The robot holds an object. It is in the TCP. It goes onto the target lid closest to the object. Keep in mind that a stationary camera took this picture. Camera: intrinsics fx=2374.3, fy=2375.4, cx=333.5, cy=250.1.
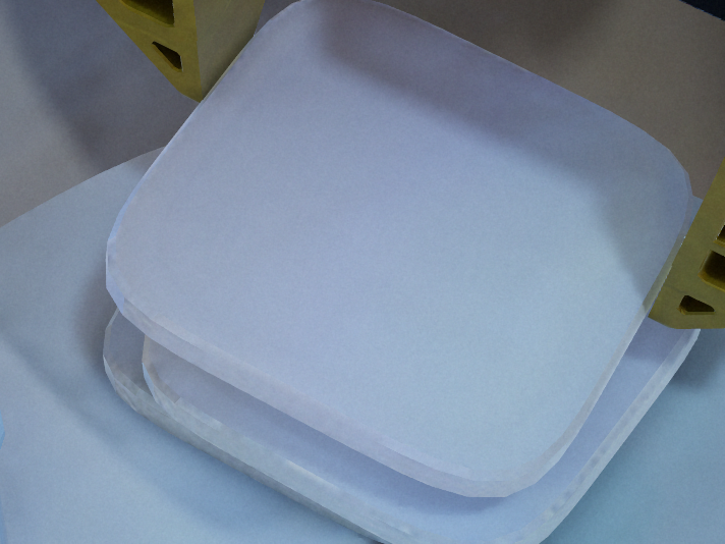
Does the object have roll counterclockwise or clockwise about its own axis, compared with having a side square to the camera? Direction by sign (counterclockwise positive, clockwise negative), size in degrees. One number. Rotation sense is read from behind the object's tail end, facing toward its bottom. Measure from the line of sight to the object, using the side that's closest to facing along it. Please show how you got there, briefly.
Across its bottom, its midline runs from (190, 129) to (625, 350)
Square to the camera, that would run from (165, 175) to (643, 301)
So it's rolled about 15° clockwise
=> -15
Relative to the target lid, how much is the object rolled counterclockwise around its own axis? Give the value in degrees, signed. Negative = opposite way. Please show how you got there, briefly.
Across its bottom, its midline runs from (190, 129) to (625, 350)
Matched to the target lid, that would run from (206, 111) to (612, 371)
So it's rolled about 7° counterclockwise
=> 7
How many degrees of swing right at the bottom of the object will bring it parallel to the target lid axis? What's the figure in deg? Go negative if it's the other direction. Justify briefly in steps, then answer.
Bottom at (404, 238)
10 mm back along its center line: (414, 200)
If it were straight, that would be at (404, 196)
The difference has a component of 10.0 px right
At about 6.3 px/mm, that's 10.0 / 6.3 = 1.6 mm
Its tail end leans asin(1.6 / 10) = 9° that way, so its bottom points left
=> 9
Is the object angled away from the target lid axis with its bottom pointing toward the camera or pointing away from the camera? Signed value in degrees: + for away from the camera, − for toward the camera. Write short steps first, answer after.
If it were straight, the object would be seen about 42° from end-on
It's seen about 38° from end-on
Its tail end leans 42 - 38 = 4° toward the camera, so its bottom points away from the camera
=> 4
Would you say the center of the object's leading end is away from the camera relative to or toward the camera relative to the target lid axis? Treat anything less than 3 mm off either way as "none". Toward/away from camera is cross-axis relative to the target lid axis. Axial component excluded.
toward
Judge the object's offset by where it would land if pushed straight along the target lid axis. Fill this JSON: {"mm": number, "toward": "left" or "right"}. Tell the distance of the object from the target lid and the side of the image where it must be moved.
{"mm": 4.0, "toward": "right"}
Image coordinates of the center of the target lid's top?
(427, 311)
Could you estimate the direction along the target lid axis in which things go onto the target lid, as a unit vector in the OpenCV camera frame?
[0.02, 0.66, 0.75]
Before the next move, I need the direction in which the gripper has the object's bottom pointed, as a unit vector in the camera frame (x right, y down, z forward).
[-0.13, 0.59, 0.80]
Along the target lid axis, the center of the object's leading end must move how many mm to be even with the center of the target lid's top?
25.1 mm
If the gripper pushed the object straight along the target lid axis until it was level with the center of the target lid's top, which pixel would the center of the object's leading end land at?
(404, 336)
